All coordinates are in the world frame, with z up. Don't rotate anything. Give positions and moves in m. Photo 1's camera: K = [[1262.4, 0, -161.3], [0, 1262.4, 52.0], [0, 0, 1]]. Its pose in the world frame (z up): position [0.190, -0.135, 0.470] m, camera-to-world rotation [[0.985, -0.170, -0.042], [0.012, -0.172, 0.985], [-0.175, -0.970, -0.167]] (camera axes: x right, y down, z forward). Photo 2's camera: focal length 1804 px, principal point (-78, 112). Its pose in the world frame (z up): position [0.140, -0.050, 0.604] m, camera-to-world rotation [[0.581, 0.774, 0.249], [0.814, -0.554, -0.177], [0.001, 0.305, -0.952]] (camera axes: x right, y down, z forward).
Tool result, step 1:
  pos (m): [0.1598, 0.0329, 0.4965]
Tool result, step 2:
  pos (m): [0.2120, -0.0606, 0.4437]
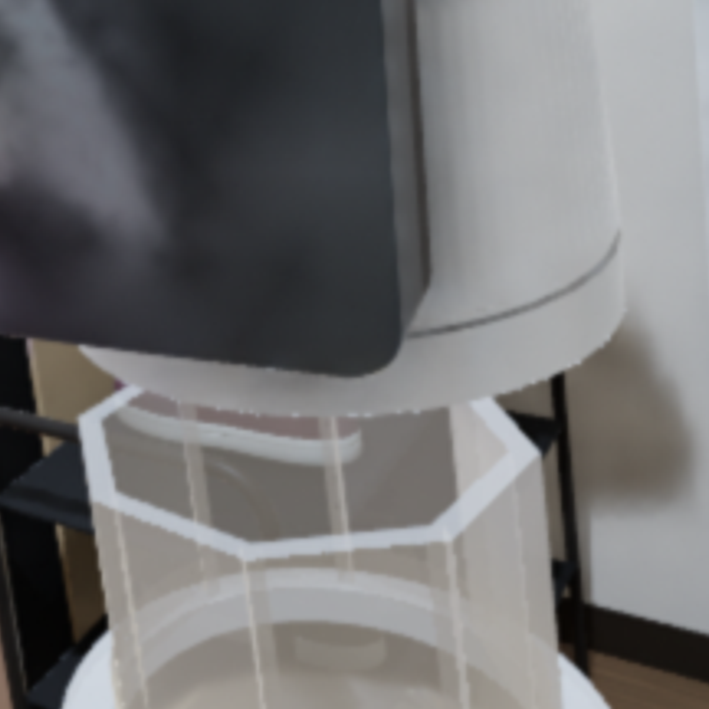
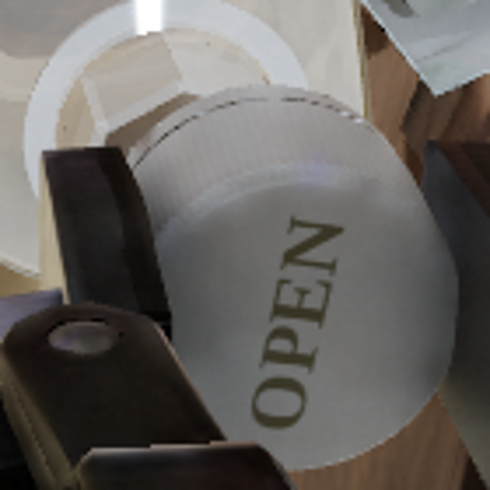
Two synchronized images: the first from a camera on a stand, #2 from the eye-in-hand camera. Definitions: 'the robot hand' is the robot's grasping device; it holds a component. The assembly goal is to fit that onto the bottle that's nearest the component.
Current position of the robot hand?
[0.2120, -0.0606, 0.4437]
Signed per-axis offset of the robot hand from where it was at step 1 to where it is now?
[0.0522, -0.0935, -0.0528]
